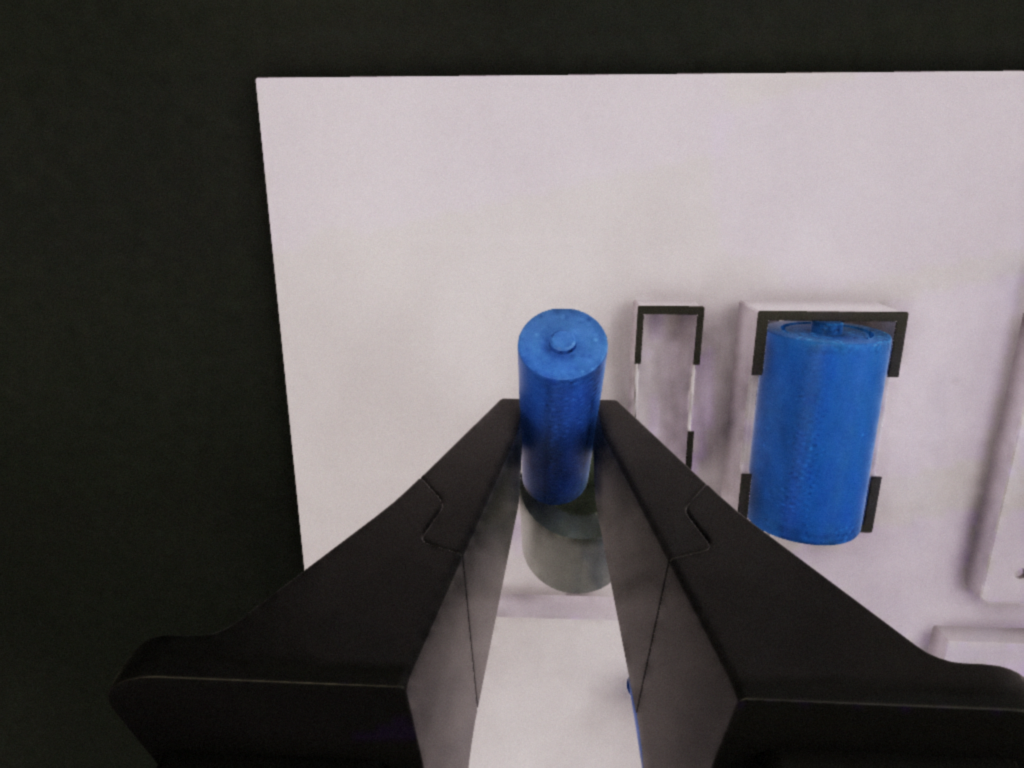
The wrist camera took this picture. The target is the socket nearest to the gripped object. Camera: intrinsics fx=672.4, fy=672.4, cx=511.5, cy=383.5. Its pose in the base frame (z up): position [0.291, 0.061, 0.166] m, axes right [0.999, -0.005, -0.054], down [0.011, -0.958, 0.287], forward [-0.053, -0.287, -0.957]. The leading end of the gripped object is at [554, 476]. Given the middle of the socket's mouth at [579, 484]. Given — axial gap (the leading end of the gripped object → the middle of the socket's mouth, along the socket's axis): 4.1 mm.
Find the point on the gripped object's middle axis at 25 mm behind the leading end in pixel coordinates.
[557, 419]
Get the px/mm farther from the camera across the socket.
3.8
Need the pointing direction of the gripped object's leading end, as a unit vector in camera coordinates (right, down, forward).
[0.03, 0.55, 0.84]
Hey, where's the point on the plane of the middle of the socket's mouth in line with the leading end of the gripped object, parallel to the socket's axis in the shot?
[554, 485]
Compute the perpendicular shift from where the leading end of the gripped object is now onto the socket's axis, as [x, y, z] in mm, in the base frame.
[5.7, 0.3, -0.4]
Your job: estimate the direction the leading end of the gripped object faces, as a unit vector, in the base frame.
[0.00, -0.76, -0.65]
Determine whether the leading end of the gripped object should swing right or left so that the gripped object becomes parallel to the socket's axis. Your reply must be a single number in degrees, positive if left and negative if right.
-1
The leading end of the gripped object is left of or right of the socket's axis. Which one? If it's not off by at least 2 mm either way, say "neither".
Left
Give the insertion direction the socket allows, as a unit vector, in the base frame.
[0.00, -0.83, -0.56]
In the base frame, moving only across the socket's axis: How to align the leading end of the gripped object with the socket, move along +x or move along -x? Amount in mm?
5.7 mm +x
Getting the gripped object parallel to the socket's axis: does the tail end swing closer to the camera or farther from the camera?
Farther
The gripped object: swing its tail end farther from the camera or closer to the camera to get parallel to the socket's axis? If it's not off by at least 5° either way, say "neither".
Farther
